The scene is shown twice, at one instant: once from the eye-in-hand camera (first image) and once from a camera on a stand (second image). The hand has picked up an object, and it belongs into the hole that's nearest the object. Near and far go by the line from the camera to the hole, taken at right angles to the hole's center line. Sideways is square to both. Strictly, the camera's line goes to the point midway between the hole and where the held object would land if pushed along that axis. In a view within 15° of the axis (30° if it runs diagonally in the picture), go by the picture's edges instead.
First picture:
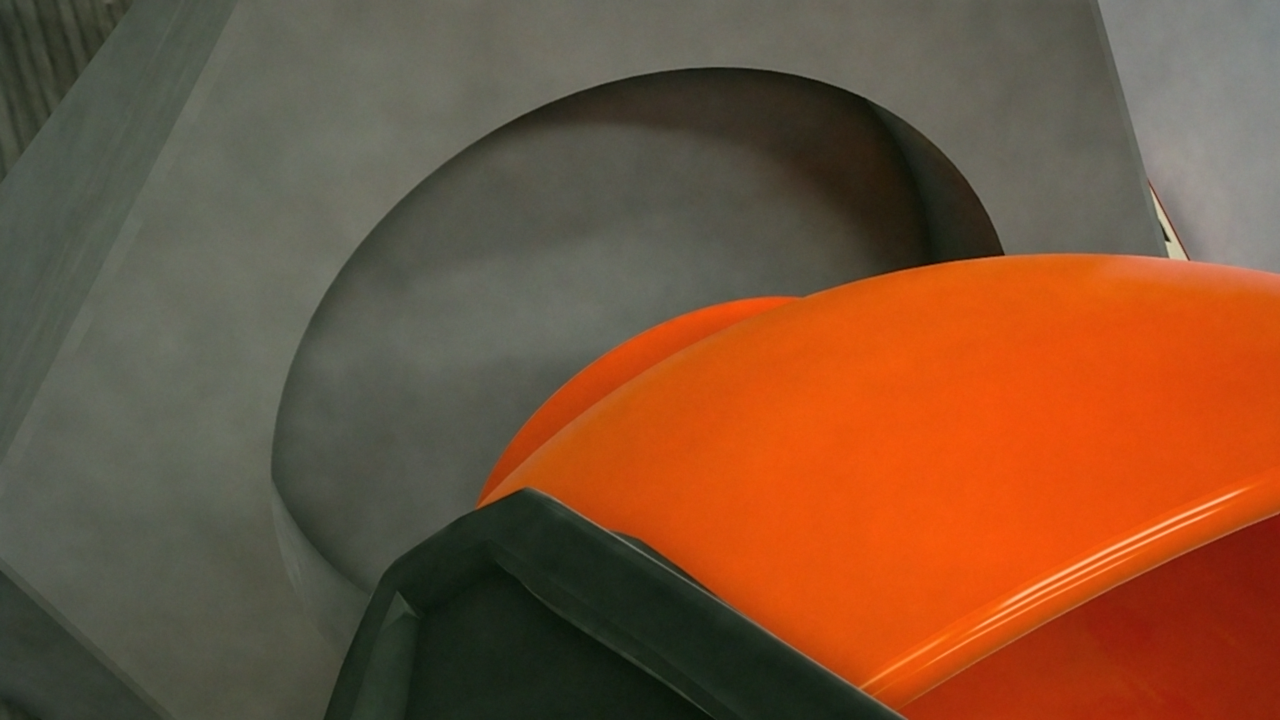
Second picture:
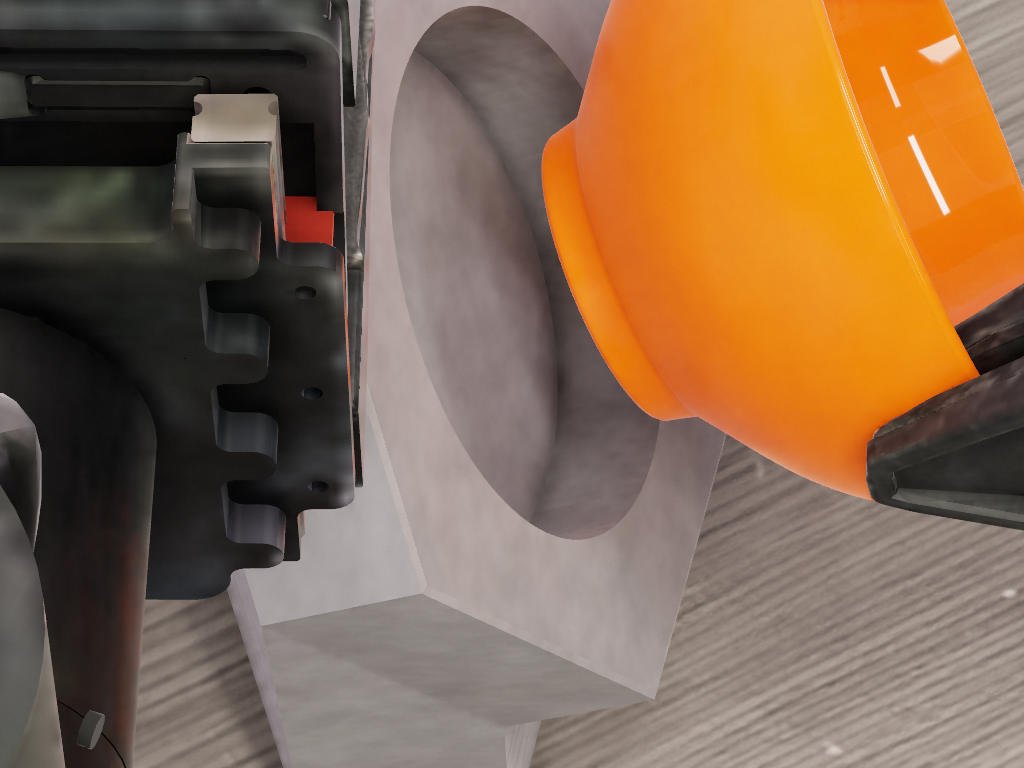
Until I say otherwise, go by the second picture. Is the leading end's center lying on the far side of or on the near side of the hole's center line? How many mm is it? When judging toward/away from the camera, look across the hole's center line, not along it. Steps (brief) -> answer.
The second picture: leading end at (608, 278), hole at (533, 271)
The first picture: leading end at (693, 487), hole at (672, 448)
Let g be the gap along the axis, d the offset away from the second picture's camera, and s the offset downward in the second picture
s ≈ 3.9 mm
In the second picture it looks 11.1 mm out along the axis: 0.89 g + 0.45 d = 11.1
In the first picture it looks -0.3 mm across the axis (right is positive): -0.6 d - 0.8 s = -0.3
Solving: g = 14.8 mm, d = -4.7 mm
Final answer: 4.7 mm to the near side
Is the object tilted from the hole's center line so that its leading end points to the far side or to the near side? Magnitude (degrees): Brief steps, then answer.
If it were straight, the object would be seen about 64° from end-on
It's seen about 75° from end-on
Its rear end leans 75 - 64 = 11° to the far side, so its leading end points to the near side
Final answer: 11° to the near side
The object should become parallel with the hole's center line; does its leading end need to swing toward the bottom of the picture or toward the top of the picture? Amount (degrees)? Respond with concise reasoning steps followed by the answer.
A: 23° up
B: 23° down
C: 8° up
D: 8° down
Leading end at (608, 278)
50 mm back along its center line: (903, 159)
If it were straight, that would be at (901, 208)
The difference has a component of 46.8 px toward the top of the picture
At about 6.63 px/mm, that's 46.8 / 6.63 = 7.1 mm
Its rear end leans asin(7.1 / 50) = 8° that way, so its leading end points toward the bottom of the picture
Final answer: C
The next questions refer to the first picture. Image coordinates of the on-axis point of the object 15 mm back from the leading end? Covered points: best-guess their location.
(764, 597)
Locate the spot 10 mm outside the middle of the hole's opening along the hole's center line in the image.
(704, 498)
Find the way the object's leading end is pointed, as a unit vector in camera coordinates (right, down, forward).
[-0.41, -0.62, 0.67]
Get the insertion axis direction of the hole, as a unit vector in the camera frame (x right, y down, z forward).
[-0.32, -0.47, 0.82]
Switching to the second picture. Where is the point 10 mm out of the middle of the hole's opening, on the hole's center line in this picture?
(588, 257)
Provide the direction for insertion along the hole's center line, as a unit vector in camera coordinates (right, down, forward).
[-0.86, 0.20, 0.46]
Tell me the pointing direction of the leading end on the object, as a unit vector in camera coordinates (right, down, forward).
[-0.89, 0.35, 0.29]
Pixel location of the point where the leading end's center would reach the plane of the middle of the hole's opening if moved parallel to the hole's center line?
(526, 298)
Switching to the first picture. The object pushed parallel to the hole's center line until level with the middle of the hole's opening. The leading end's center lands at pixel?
(645, 413)
